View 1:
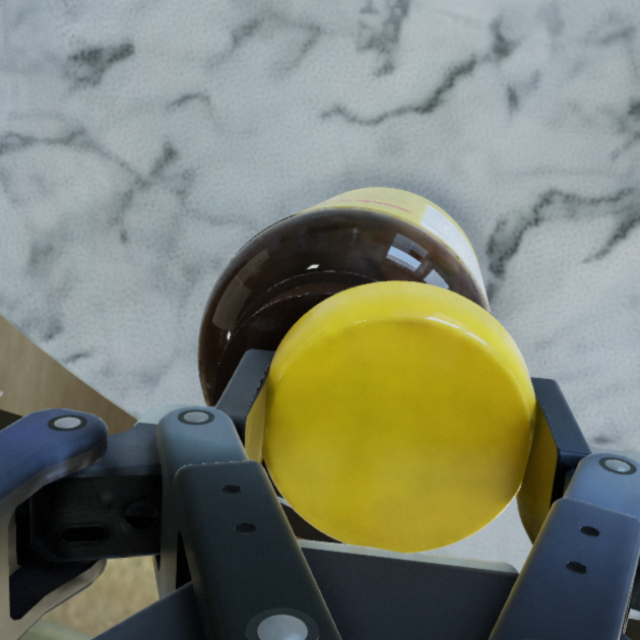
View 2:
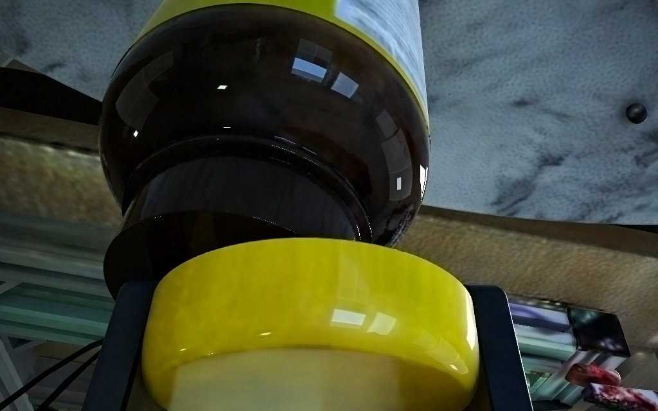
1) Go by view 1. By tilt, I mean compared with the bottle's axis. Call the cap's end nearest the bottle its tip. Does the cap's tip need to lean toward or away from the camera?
It needs to lean away from the camera.
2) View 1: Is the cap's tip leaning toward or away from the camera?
It's leaning toward the camera.
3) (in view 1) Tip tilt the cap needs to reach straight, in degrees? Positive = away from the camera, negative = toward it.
+8°
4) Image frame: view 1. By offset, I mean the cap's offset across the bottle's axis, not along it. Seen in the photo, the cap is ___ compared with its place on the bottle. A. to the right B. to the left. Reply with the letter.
A
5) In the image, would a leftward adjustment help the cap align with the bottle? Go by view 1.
Yes
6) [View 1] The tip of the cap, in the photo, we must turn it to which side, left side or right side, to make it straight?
right
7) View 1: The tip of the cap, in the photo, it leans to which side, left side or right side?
left
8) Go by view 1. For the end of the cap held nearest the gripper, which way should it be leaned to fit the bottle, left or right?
left
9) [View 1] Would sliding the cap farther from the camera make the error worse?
No
